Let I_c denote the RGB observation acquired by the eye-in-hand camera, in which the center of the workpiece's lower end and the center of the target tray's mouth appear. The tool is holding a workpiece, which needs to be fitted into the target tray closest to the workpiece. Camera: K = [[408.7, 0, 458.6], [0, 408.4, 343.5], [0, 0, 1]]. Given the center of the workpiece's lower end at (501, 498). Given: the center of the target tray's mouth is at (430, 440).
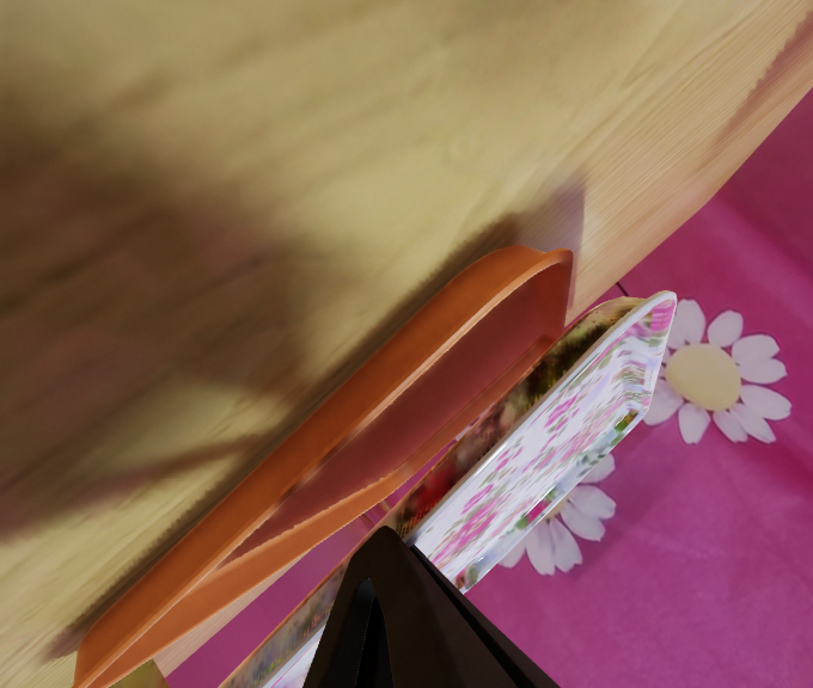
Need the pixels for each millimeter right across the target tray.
1.7

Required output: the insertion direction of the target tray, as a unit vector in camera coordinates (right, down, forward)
[-0.65, -0.73, 0.22]

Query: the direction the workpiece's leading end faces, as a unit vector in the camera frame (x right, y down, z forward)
[-0.62, -0.63, 0.46]

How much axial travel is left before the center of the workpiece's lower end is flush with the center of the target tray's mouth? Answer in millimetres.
53.4 mm

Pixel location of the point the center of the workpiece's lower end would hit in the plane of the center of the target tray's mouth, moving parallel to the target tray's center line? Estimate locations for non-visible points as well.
(444, 428)

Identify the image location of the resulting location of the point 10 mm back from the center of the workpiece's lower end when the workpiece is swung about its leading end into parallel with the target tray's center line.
(513, 512)

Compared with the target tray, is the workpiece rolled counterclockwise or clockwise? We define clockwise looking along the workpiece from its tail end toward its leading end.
Clockwise

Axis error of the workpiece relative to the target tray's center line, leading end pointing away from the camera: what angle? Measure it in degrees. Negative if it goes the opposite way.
15

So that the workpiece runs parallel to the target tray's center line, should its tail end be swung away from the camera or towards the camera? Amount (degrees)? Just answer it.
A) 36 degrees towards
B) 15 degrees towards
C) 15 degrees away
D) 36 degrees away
C

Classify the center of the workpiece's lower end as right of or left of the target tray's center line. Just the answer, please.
Right

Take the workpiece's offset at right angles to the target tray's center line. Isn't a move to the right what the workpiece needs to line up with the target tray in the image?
No

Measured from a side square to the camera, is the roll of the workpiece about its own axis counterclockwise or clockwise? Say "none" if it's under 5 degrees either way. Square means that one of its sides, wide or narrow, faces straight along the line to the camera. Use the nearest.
Counterclockwise

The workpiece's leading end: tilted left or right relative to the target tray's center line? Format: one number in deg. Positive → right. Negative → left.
0
